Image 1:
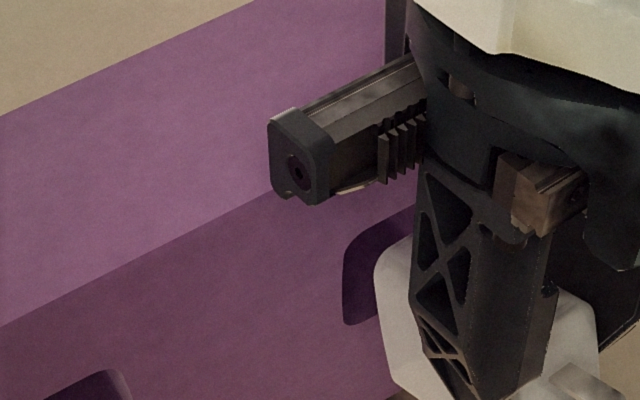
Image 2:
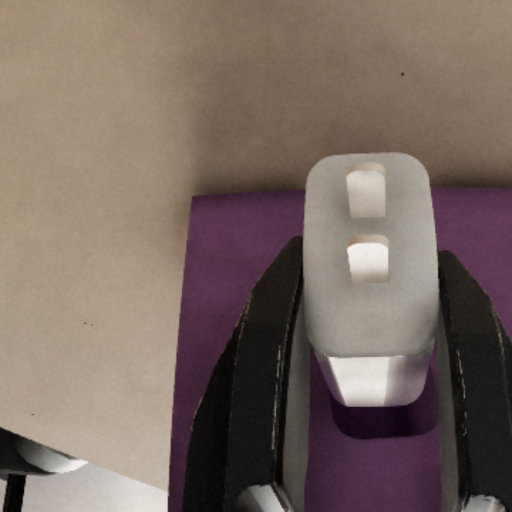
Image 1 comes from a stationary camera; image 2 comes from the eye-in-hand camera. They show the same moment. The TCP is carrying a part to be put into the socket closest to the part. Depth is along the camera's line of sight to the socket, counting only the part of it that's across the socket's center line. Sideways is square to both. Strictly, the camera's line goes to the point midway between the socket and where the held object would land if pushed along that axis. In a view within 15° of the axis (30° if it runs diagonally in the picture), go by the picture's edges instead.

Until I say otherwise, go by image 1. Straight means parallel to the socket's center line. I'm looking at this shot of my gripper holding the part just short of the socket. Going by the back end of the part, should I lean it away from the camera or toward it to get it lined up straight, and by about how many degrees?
Away from the camera, 20°
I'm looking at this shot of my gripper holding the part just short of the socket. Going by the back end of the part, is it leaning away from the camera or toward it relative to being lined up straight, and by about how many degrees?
Toward the camera, 20°
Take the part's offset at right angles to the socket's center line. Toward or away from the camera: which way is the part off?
Away from the camera
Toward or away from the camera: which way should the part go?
Toward the camera
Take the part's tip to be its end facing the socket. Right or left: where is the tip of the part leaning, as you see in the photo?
left
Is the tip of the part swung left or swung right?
It's swung left.
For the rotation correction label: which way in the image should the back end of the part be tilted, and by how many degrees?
Left, 16°
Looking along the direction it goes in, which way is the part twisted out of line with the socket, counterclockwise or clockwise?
It's twisted 6° clockwise out of line.
